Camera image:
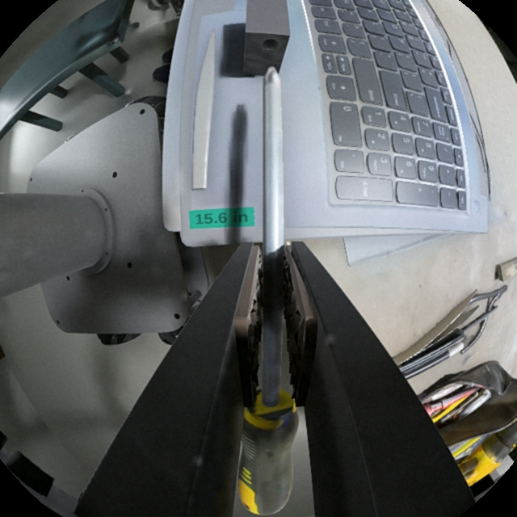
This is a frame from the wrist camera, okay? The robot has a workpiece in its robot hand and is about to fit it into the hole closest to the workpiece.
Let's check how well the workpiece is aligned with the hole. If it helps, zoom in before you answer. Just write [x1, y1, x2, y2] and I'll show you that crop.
[200, 0, 330, 130]
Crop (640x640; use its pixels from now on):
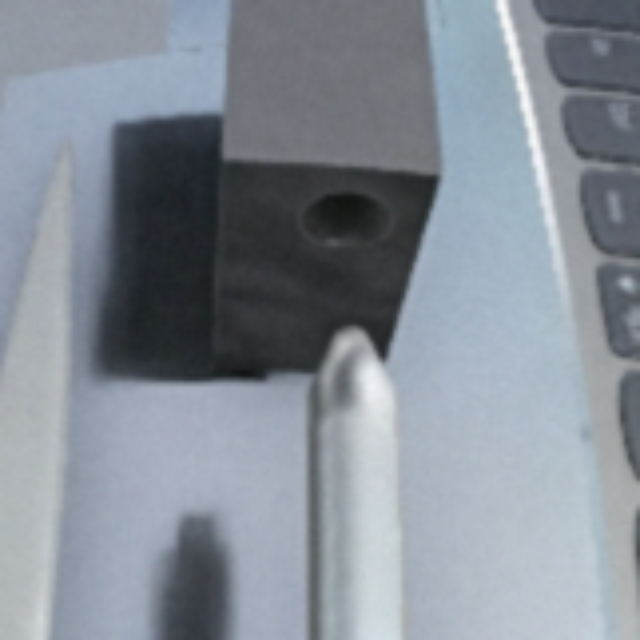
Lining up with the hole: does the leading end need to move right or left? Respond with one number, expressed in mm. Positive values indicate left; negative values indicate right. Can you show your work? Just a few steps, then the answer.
Leading end at (350, 329), hole at (346, 220)
Gap along the axis ≈ 19.6 mm
Pushed straight in, it lands at (346, 191)
Its miss has a component of 1.2 px right
Scale that way ≈ 10.37 px/mm
Offset = 1.2 / 10.37 = 0.1 mm
=> +0.1
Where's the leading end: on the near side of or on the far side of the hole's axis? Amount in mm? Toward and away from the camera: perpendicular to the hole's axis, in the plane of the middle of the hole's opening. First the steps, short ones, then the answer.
Leading end at (350, 329), hole at (346, 220)
Gap along the axis ≈ 19.6 mm
Pushed straight in, it lands at (346, 191)
Its miss has a component of 29.0 px to the near side
Scale that way ≈ 6.26 px/mm
Offset = 29.0 / 6.26 = 4.6 mm
=> 4.6 mm to the near side
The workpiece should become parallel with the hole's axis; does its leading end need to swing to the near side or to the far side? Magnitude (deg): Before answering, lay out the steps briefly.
Leading end at (350, 329)
30 mm back along its center line: (356, 592)
If it were straight, that would be at (355, 607)
The difference has a component of 13.2 px to the near side
At about 4.93 px/mm, that's 13.2 / 4.93 = 2.7 mm
Its back end leans asin(2.7 / 30) = 5° that way, so its leading end points to the far side
=> 5° to the near side
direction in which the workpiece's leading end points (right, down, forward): [0.00, -1.00, -0.09]
